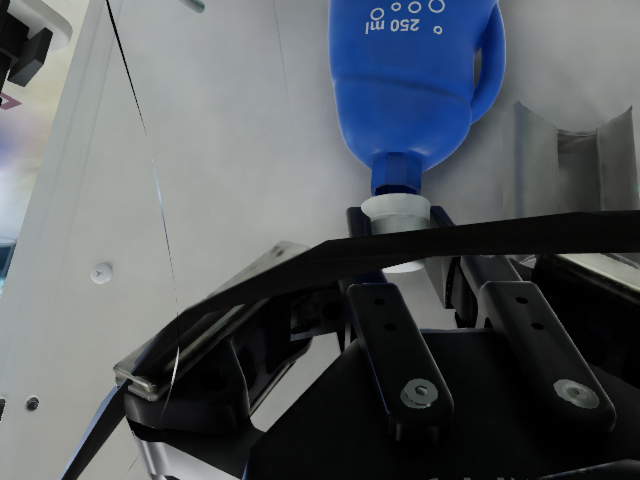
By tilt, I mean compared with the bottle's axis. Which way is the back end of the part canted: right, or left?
It's canted right.
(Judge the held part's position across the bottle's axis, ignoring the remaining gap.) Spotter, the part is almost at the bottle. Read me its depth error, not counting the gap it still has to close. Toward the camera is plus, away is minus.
+6 mm
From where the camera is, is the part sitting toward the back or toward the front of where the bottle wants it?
front
